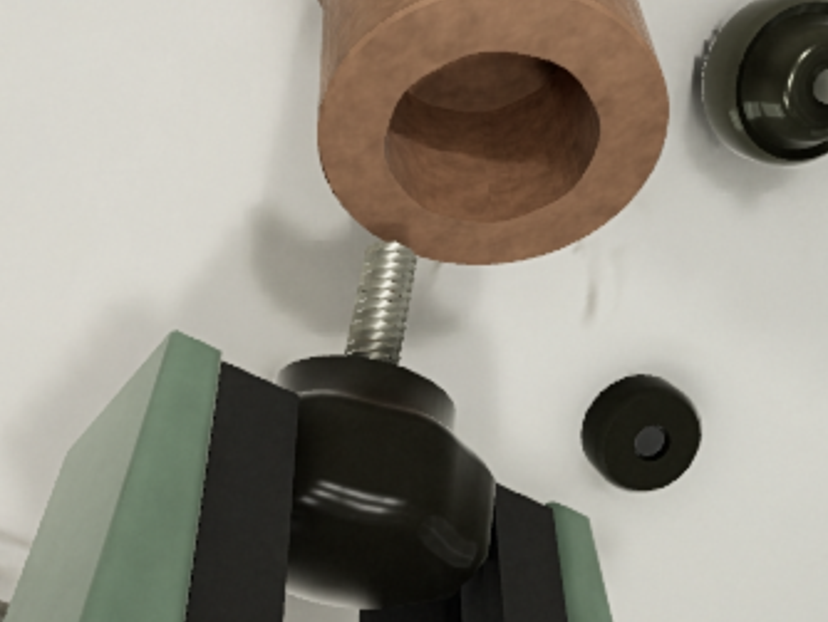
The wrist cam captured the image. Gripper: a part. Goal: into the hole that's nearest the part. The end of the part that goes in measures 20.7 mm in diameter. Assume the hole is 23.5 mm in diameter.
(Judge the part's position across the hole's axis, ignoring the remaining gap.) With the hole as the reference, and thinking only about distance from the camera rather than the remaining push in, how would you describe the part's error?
Further from the camera than the target
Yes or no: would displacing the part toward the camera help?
Yes
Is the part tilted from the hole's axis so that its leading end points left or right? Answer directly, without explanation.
Right
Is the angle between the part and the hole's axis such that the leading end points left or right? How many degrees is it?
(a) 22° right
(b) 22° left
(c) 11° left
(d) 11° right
d
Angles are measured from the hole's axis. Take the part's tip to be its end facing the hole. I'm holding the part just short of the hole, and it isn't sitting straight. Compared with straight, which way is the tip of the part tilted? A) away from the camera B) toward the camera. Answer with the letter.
B
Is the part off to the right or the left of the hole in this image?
The left
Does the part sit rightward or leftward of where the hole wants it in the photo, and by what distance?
Leftward, 12 mm
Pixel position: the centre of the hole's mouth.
[491, 142]
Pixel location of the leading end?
[390, 257]
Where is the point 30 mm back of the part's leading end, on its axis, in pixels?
[340, 525]
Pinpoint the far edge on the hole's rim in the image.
[494, 222]
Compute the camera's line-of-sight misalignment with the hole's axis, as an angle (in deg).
38°
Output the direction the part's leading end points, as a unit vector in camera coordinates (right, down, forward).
[0.17, -0.83, 0.53]
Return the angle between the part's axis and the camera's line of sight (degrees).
56°
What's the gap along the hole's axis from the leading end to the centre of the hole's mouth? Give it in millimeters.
13 mm
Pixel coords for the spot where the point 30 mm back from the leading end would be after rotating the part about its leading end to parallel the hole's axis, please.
[397, 498]
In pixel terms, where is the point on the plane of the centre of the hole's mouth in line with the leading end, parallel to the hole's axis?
[388, 180]
